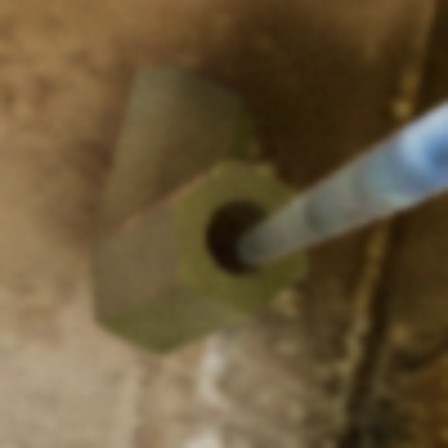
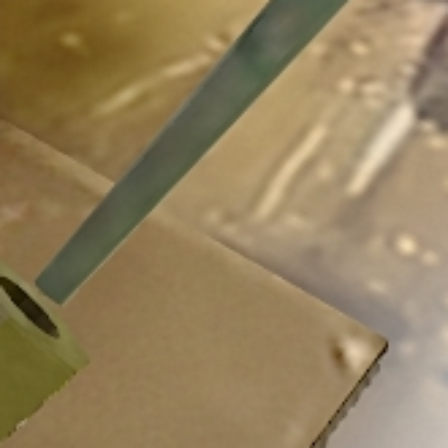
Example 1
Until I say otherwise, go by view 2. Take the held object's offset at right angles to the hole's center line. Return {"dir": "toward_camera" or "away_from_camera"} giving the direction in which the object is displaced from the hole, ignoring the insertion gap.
{"dir": "toward_camera"}
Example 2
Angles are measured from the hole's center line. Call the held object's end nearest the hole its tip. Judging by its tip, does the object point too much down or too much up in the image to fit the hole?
down
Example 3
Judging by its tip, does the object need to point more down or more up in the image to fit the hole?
up
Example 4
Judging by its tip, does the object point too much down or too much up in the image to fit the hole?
down
